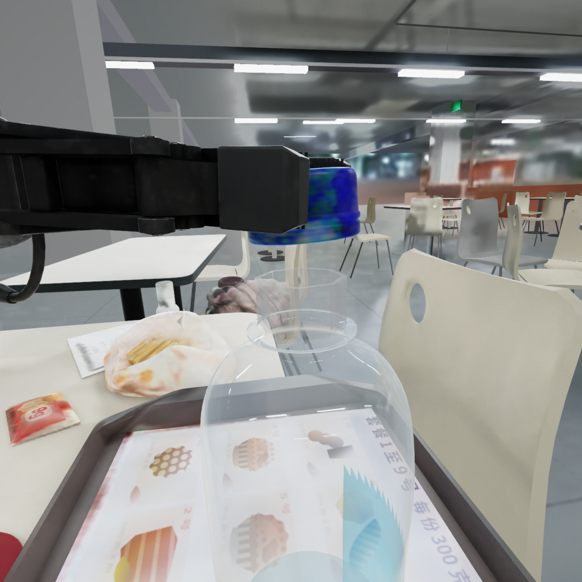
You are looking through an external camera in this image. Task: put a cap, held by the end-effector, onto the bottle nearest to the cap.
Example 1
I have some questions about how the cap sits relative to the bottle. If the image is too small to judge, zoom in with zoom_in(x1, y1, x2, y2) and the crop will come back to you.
zoom_in(240, 170, 410, 340)
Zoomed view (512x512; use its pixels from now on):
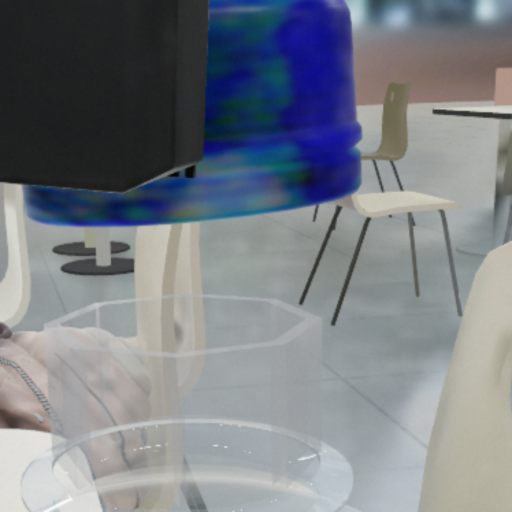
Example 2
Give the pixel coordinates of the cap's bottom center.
x=192, y=201
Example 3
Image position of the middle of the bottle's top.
x=182, y=321
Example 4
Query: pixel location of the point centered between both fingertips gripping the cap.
x=276, y=56
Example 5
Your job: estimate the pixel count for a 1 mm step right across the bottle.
10.6
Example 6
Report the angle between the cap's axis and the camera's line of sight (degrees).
84 deg
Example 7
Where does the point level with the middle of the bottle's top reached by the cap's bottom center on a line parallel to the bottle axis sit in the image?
x=195, y=315
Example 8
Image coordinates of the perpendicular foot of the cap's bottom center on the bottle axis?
x=178, y=205
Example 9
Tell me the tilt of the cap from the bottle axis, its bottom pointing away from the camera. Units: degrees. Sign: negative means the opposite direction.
0
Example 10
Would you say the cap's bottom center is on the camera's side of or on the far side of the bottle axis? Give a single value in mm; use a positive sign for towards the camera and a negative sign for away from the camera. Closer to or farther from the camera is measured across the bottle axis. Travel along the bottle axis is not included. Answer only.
-2
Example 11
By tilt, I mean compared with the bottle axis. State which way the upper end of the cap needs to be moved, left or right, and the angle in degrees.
Right, 3 degrees
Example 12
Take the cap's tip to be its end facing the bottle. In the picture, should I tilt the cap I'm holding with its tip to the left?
Yes
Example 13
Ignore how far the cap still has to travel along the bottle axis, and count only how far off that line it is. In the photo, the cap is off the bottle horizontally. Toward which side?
The right side
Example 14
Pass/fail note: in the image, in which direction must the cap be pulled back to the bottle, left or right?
Left
